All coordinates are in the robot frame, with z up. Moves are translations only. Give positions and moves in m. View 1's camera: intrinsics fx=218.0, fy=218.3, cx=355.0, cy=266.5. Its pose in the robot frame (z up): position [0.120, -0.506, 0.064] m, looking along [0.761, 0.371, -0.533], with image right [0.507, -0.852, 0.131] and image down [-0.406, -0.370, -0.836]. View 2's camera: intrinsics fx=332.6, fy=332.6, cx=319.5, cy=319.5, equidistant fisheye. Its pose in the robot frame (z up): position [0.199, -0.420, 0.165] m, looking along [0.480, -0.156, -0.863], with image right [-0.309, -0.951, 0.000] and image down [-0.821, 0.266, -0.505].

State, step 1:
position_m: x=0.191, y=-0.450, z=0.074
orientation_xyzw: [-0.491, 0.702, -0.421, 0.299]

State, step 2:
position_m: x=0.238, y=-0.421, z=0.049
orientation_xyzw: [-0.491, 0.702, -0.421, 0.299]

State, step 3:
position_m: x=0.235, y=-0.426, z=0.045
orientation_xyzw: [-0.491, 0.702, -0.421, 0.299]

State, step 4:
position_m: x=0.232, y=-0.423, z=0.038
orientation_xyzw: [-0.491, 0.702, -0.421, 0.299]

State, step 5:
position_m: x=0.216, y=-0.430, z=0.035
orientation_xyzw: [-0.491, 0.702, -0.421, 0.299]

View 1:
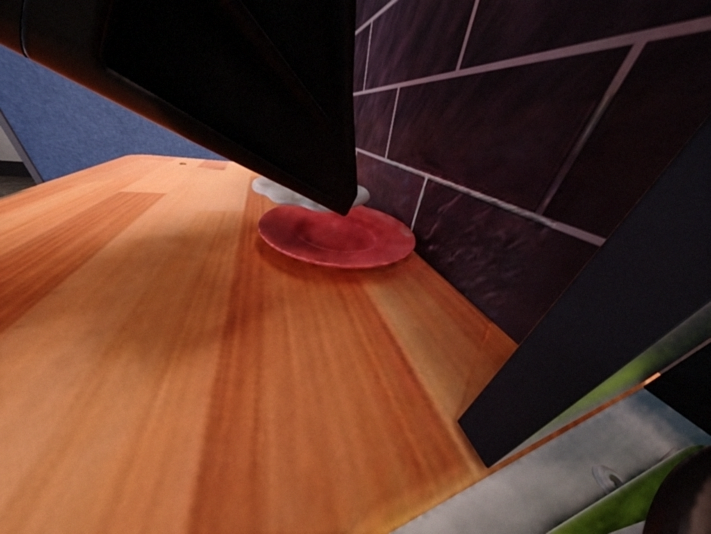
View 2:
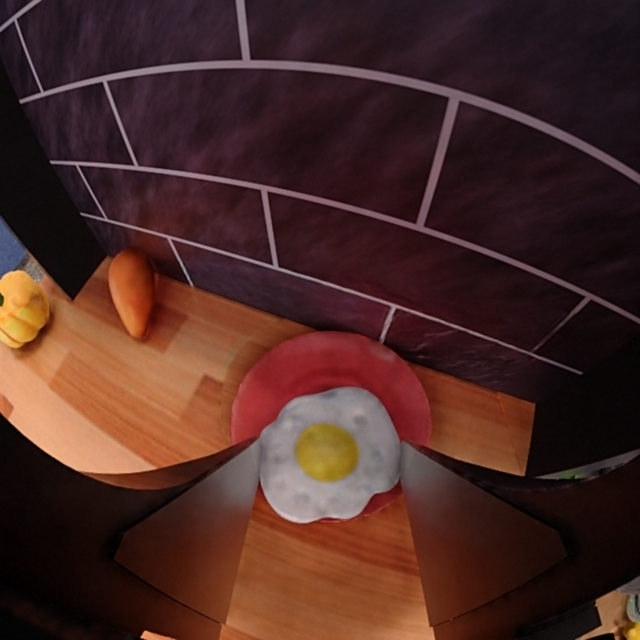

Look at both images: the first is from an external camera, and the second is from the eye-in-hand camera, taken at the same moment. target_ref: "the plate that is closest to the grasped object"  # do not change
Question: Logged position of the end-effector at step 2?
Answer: x=0.238, y=-0.421, z=0.049

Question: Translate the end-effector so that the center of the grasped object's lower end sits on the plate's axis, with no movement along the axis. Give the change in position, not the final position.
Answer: x=0.016, y=-0.009, z=0.000

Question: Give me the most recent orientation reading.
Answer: [-0.491, 0.702, -0.421, 0.299]
